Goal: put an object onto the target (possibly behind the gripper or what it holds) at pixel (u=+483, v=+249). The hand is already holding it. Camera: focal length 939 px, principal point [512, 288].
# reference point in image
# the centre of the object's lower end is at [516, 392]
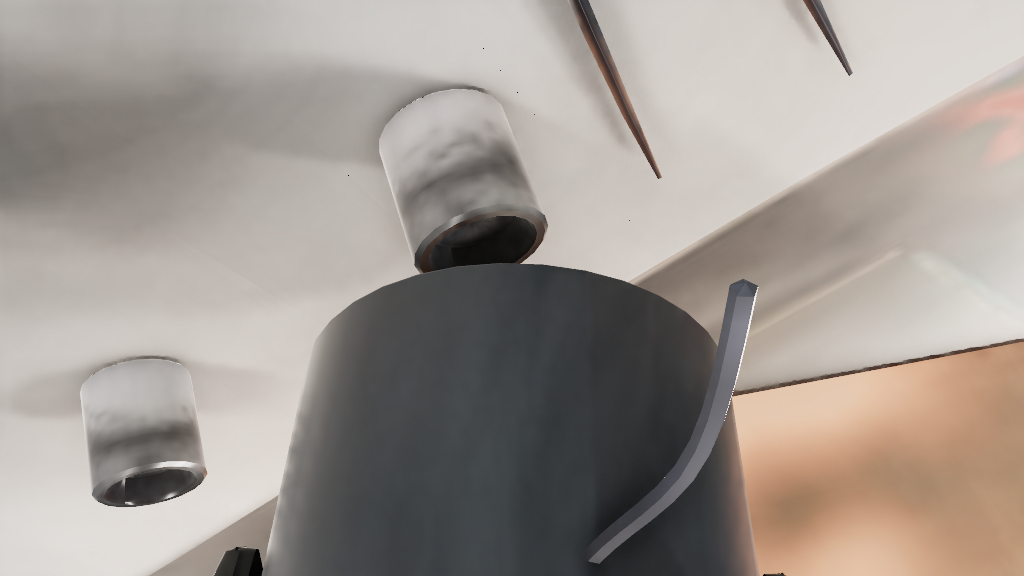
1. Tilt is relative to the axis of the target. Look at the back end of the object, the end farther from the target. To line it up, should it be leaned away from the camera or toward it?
Away
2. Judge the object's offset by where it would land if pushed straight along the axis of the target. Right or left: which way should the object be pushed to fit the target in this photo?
It should be pushed to the right.
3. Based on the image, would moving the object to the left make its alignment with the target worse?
Yes
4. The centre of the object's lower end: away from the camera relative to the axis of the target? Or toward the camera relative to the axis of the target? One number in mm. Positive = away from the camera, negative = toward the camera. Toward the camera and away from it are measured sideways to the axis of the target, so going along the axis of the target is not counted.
+7.1
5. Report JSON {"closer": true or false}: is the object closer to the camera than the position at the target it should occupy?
{"closer": false}
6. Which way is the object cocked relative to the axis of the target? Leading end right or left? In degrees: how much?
right, 17.4°
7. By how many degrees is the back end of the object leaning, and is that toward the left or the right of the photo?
17.4°, toward the left.
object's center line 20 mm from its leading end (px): [512, 544]
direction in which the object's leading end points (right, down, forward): [0.03, -0.79, 0.61]
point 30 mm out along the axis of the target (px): [559, 468]
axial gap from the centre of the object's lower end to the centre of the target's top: 17.1 mm
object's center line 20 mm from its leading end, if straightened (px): [569, 545]
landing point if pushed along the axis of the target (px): [477, 278]
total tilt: 21.6°
